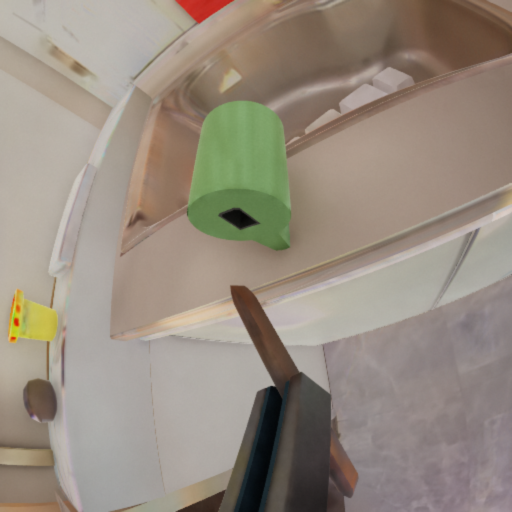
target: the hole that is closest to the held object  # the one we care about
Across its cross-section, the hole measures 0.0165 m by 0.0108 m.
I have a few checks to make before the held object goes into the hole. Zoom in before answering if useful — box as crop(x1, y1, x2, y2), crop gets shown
crop(160, 170, 380, 390)
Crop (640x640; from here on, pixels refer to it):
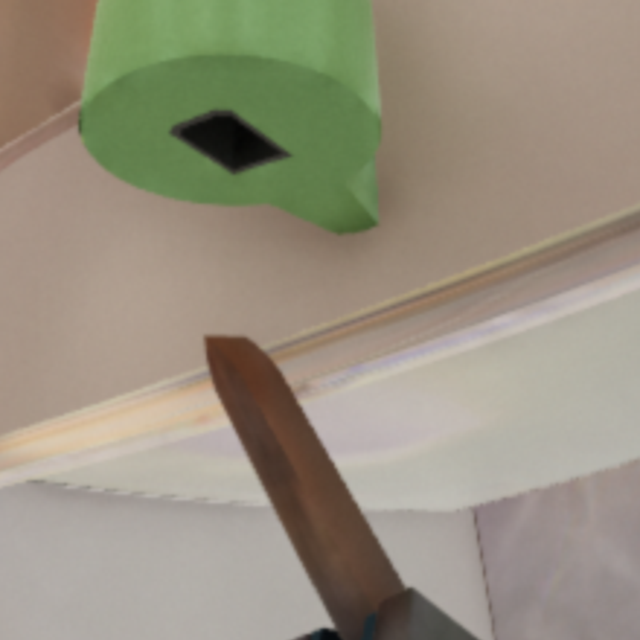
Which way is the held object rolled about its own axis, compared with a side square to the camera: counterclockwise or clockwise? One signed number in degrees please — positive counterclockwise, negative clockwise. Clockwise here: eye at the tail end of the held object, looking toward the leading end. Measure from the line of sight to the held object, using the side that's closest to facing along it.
30
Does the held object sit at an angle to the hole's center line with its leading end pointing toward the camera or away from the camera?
Away
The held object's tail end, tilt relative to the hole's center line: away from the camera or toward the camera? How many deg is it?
5 deg toward
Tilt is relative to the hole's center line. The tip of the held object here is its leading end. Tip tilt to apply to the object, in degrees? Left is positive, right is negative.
-27°
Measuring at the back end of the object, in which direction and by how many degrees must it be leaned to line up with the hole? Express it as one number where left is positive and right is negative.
+27°
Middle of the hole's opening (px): (229, 142)
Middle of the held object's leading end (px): (224, 336)
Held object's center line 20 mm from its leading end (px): (284, 450)
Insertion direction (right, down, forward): [0.00, -0.93, 0.37]
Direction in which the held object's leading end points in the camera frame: [-0.46, -0.81, 0.36]
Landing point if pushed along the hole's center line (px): (229, 143)
